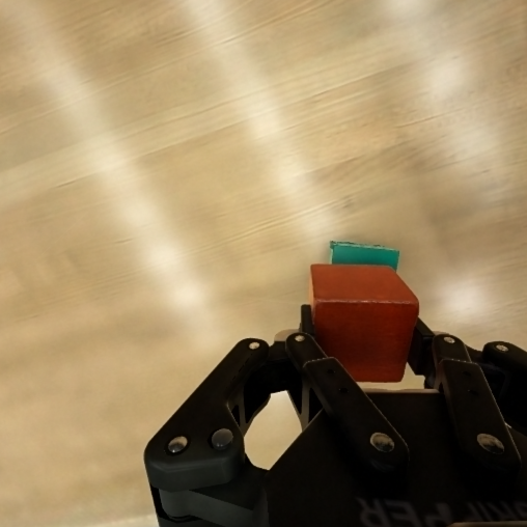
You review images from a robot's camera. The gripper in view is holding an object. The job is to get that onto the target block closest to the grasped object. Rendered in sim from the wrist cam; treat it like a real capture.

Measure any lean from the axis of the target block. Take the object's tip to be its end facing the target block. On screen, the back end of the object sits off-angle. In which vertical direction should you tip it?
Up
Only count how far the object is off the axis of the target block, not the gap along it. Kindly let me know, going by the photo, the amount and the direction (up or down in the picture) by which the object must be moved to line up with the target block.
Up, 12 mm
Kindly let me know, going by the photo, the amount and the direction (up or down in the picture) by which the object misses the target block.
Down, 12 mm
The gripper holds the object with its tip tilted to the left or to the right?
The tip is tilted to the left.
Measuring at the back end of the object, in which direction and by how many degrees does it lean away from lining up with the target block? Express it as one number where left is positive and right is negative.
-4°
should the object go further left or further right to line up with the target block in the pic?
further right
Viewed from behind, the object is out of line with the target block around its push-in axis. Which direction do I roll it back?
Clockwise
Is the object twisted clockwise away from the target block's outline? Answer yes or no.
No
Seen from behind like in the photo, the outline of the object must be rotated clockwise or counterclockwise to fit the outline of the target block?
clockwise
